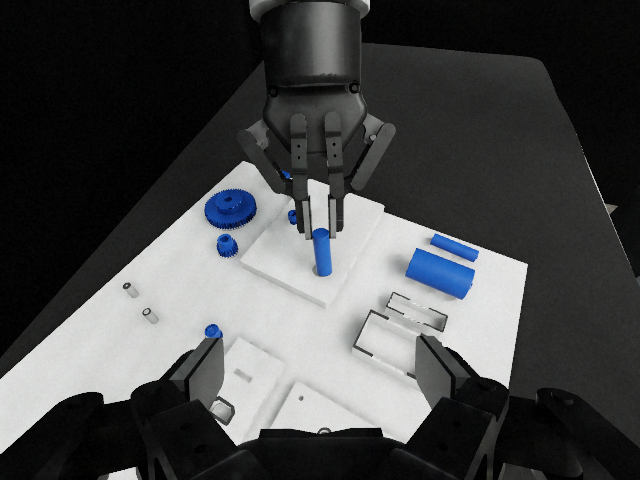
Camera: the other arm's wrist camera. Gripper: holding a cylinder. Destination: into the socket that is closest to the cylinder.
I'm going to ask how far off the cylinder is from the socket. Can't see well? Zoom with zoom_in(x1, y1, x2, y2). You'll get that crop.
zoom_in(280, 210, 380, 310)
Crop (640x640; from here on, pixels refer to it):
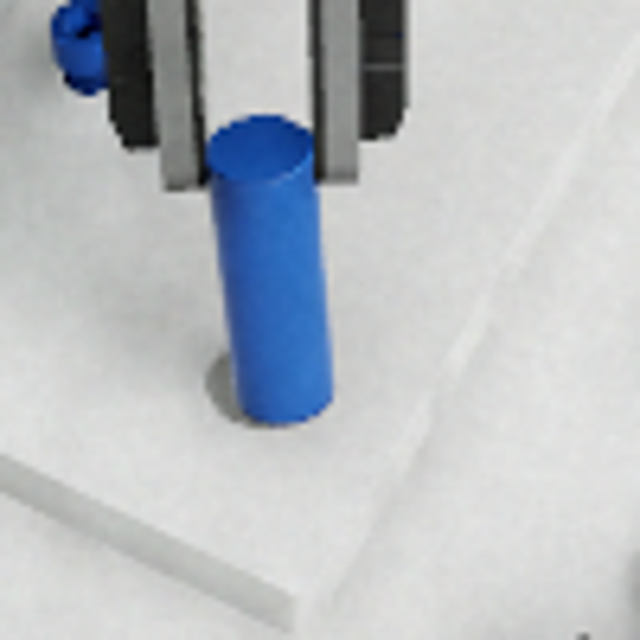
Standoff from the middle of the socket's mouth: 5 mm

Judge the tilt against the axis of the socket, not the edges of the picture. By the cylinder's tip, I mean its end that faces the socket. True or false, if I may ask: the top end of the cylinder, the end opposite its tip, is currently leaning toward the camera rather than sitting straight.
False

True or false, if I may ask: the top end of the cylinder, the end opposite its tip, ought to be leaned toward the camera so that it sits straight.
True
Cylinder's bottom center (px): (285, 392)

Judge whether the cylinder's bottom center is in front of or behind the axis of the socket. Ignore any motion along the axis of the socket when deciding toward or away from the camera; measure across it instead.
In front

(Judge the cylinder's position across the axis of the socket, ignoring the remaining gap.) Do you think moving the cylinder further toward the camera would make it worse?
Yes
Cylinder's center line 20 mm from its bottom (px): (274, 298)

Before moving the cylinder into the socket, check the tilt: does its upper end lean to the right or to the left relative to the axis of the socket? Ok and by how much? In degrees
5° left

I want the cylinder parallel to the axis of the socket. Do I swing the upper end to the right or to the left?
Right
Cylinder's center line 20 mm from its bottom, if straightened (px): (286, 317)
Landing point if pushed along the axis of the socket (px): (284, 409)
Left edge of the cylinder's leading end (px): (234, 394)
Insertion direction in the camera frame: [0.00, 0.63, 0.78]
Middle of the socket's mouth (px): (259, 383)
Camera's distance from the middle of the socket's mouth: 32.8 cm

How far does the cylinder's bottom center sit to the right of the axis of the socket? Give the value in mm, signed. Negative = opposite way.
4

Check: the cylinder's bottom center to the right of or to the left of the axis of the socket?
Right
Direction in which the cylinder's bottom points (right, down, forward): [0.09, 0.77, 0.63]
